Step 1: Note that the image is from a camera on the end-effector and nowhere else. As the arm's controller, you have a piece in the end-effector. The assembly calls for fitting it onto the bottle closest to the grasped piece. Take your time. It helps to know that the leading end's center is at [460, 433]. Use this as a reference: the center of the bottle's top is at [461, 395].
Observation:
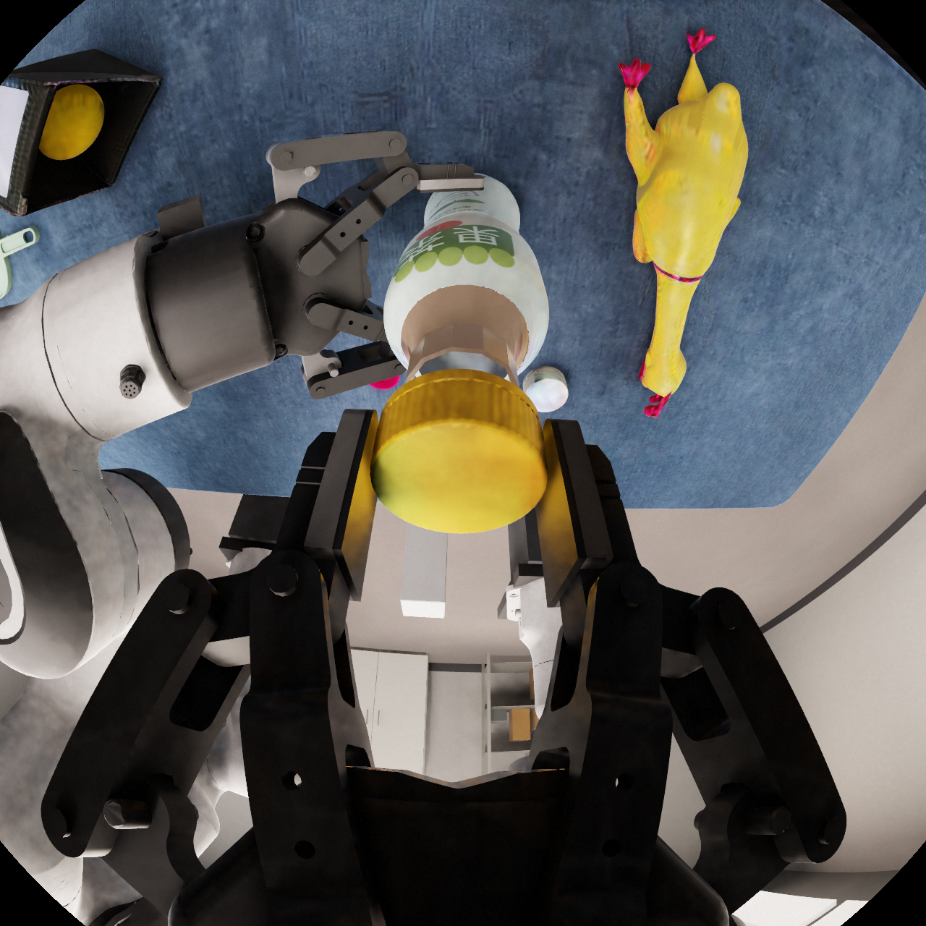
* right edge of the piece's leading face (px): [540, 436]
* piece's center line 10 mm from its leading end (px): [459, 464]
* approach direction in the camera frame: [0.01, -0.75, 0.66]
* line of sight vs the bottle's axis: 39°
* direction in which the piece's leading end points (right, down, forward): [0.01, -0.75, 0.66]
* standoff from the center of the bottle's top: 22.7 mm
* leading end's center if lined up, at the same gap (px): [460, 452]
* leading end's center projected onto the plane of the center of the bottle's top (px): [461, 377]
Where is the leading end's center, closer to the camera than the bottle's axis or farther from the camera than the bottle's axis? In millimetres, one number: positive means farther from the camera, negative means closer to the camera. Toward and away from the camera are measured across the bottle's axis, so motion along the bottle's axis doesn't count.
-6.4
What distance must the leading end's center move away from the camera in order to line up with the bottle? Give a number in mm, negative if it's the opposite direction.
6.4
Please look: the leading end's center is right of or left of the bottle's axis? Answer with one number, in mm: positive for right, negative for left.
-0.2
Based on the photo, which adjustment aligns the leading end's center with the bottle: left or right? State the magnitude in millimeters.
0.2 mm right
